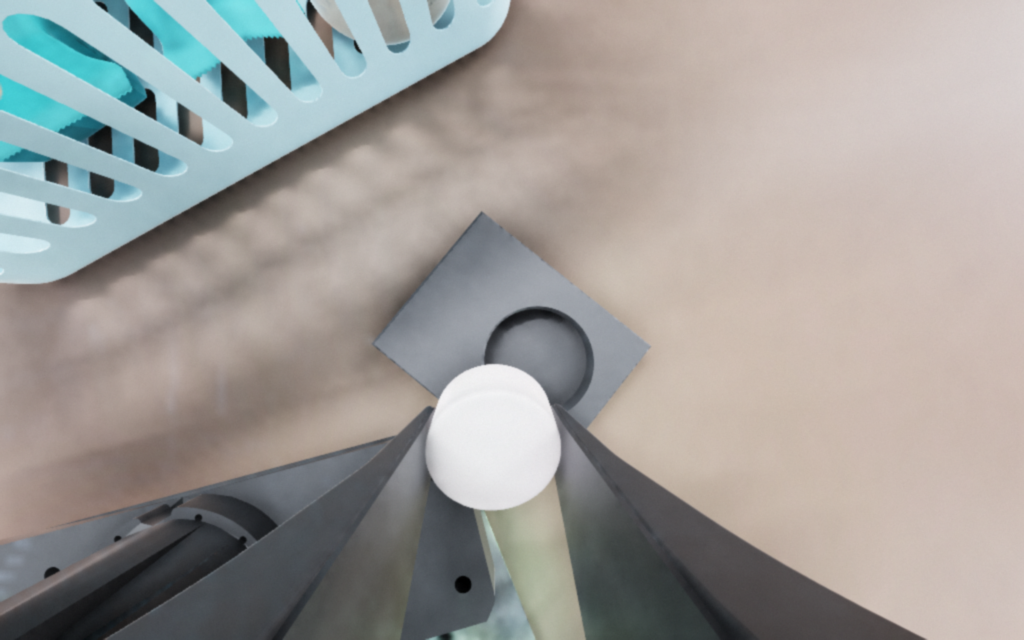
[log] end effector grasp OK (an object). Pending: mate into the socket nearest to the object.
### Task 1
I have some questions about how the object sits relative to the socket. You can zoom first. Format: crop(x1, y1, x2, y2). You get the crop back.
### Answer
crop(370, 210, 740, 580)
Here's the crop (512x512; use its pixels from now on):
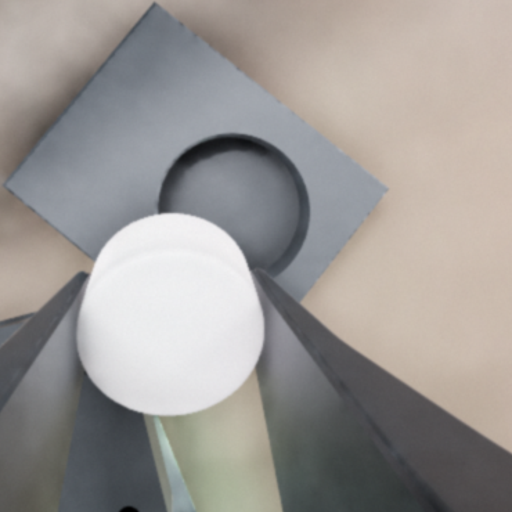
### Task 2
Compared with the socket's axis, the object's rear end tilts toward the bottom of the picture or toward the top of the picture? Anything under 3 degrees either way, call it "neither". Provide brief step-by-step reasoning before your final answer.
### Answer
Leading end at x=171, y=287
10 mm back along its center line: x=171, y=311
If it were straight, that would be at x=168, y=299
The difference has a component of 12.4 px toward the bottom of the picture
At about 4.53 px/mm, that's 12.4 / 4.53 = 2.7 mm
Its rear end leans asin(2.7 / 10) = 16° that way, so its leading end points toward the top of the picture
So: down
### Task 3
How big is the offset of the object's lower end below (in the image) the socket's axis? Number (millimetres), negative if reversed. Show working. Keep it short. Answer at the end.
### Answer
Leading end at x=171, y=287, socket at x=232, y=210
Gap along the axis ≈ 7.8 mm
Pushed straight in, it lands at x=173, y=279
Its miss has a component of 68.8 px toward the bottom of the picture
Scale that way ≈ 3.78 px/mm
Offset = 68.8 / 3.78 = 18.2 mm
So: 18.2
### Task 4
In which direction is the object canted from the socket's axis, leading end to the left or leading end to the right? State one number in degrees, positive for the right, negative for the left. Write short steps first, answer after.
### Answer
Leading end at x=171, y=287
10 mm back along its center line: x=171, y=311
If it were straight, that would be at x=168, y=299
The difference has a component of 2.7 px to the right
At about 4.45 px/mm, that's 2.7 / 4.45 = 0.6 mm
Its rear end leans asin(0.6 / 10) = 3° that way, so its leading end points to the left
So: -3
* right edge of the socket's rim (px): x=310, y=210
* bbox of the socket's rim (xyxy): [154, 133, 309, 289]
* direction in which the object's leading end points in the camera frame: [-0.06, -0.22, 0.97]
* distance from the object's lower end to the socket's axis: 24.1 mm
